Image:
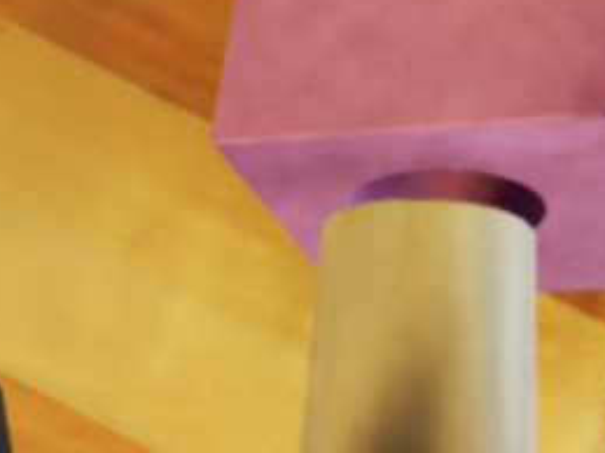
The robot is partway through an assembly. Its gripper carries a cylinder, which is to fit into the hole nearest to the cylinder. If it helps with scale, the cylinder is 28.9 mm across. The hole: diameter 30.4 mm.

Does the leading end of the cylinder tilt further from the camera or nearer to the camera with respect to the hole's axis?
Nearer
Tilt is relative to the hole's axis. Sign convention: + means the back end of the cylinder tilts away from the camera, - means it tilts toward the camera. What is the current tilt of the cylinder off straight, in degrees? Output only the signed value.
+5
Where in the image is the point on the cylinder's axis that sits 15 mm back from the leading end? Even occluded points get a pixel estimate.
(422, 349)
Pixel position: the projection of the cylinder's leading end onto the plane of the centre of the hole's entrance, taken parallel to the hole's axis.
(432, 160)
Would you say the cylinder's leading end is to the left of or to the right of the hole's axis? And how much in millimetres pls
Left, 2.5 mm
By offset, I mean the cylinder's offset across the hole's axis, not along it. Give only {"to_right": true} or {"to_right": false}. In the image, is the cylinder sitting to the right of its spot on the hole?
{"to_right": false}
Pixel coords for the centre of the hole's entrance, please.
(447, 210)
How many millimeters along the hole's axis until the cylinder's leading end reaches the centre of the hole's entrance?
9.7 mm
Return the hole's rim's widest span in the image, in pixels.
198 px
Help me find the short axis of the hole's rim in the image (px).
77 px
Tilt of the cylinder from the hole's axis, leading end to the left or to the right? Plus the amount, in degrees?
0°
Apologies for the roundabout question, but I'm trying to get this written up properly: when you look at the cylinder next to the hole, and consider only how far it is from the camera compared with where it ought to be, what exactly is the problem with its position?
It's too close to the camera
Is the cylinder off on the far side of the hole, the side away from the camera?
No
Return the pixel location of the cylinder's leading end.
(429, 228)
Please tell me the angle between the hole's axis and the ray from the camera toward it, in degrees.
69°
